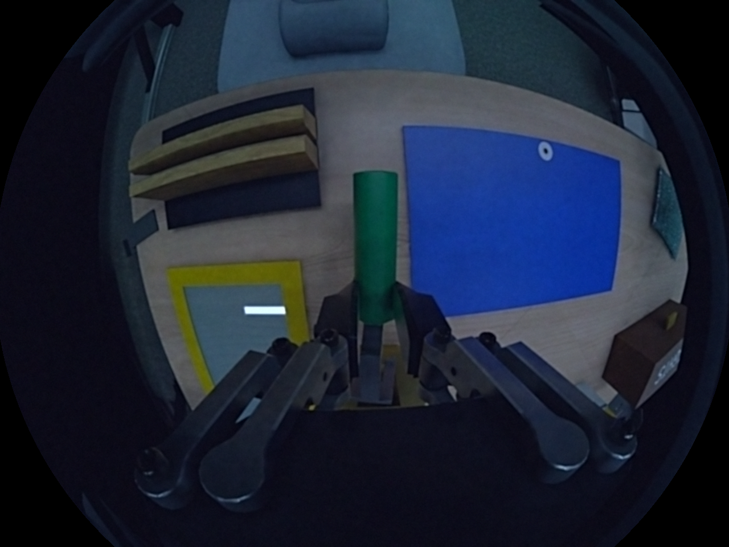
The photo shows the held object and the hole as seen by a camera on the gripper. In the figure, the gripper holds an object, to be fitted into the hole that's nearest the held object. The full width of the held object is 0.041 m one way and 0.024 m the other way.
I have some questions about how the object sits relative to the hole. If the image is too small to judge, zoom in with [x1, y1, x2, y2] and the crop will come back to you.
[210, 80, 600, 470]
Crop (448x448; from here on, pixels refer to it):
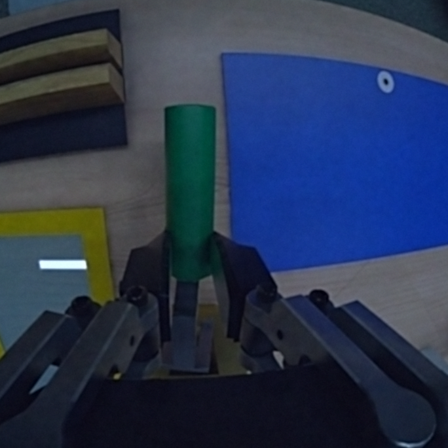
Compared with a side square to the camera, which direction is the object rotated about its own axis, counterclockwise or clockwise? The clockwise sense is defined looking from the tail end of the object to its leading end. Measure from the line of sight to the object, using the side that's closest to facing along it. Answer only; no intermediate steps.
Clockwise
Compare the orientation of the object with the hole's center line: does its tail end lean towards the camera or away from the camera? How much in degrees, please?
Towards, 2°
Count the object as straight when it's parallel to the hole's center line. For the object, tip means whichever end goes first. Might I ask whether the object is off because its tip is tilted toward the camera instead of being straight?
No
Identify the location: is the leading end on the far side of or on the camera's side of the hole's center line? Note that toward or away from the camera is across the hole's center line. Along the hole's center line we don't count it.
Camera's side
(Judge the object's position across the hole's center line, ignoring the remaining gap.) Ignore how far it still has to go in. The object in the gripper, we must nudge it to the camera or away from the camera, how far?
Away from the camera, 3 mm.
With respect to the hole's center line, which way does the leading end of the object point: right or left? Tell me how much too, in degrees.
0°
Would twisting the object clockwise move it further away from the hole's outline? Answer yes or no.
Yes
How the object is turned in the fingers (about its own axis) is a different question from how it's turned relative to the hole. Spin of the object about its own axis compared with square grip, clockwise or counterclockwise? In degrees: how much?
Clockwise, 9°
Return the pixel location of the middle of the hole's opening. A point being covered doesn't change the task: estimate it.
x=191, y=348
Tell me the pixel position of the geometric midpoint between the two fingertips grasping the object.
x=189, y=236
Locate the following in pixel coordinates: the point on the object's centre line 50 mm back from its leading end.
x=189, y=258
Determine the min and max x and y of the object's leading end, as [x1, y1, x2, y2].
[158, 318, 213, 373]
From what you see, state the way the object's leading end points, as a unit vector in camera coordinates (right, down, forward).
[0.00, 0.95, 0.31]
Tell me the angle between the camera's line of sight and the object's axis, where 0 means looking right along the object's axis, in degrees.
48°
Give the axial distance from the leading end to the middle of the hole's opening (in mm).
7 mm
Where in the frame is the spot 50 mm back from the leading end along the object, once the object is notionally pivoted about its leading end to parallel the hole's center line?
x=190, y=256
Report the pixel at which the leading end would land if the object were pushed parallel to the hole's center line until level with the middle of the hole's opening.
x=188, y=352
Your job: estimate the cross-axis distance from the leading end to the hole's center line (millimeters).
4 mm
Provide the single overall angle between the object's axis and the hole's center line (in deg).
2°
